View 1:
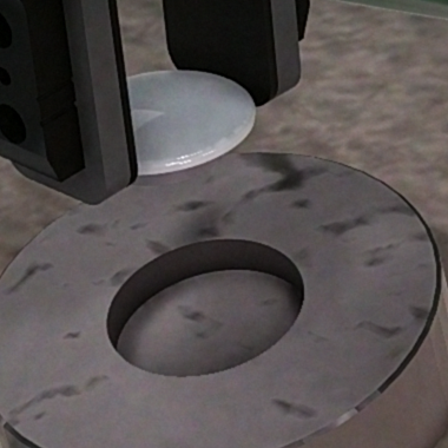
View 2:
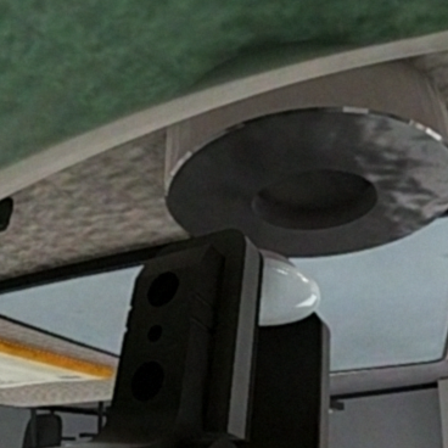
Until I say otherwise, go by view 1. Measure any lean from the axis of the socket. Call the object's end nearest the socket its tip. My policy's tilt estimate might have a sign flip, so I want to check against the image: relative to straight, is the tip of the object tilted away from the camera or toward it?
The tip is tilted toward the camera.

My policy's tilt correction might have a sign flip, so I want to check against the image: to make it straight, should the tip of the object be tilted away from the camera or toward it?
The tip should be tilted away from the camera.

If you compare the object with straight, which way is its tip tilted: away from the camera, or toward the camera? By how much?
Toward the camera, 10 degrees

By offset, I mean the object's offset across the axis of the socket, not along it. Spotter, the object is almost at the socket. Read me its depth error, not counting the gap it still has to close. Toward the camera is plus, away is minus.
-15 mm

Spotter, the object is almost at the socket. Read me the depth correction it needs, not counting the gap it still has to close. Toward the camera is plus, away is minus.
+15 mm

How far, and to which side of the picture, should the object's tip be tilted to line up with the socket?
7° to the right

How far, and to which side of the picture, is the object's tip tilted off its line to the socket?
7° to the left

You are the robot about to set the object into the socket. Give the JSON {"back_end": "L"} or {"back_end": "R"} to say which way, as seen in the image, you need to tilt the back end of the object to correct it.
{"back_end": "L"}
